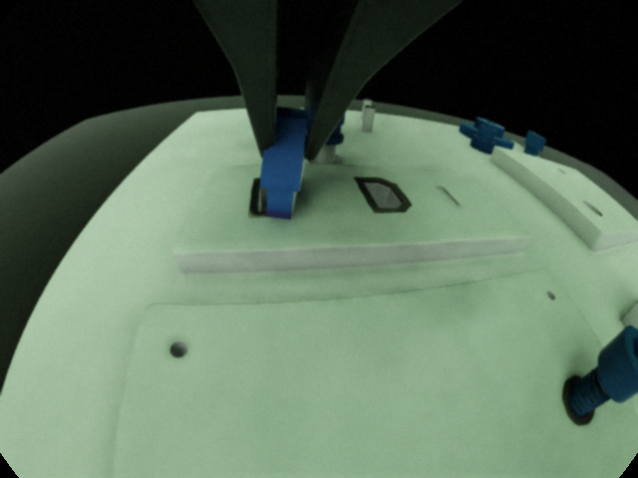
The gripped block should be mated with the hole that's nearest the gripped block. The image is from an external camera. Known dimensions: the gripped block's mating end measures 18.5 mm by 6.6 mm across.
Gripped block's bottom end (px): (284,199)
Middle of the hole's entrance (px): (270,194)
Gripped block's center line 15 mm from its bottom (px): (287,152)
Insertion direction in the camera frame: [-0.07, 0.77, 0.63]
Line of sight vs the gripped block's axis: 56.9 degrees
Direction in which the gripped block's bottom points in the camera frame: [-0.13, 0.75, 0.65]
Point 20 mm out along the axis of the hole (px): (269,131)
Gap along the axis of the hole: 1 mm
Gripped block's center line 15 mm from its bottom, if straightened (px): (284,151)
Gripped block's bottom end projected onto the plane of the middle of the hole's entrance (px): (284,202)
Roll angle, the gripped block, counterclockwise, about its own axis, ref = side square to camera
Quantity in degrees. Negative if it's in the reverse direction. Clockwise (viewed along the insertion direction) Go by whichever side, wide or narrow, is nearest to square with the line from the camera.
-6.8
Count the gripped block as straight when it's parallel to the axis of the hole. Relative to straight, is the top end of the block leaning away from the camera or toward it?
It leans 2.6 degrees toward the camera.
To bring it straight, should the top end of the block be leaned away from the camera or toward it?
Lean it 2.6 degrees away from the camera.
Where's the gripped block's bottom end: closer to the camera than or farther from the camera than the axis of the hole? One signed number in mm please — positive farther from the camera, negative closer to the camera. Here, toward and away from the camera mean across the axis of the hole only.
-5
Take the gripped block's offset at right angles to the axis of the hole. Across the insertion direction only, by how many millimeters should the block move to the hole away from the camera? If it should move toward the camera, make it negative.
+5 mm
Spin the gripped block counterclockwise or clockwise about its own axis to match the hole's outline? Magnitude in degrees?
10.8 degrees counterclockwise
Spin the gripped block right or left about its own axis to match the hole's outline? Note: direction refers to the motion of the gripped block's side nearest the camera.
Right
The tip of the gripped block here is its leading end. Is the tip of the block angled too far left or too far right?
Too far left
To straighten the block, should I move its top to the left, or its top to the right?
Top to the left
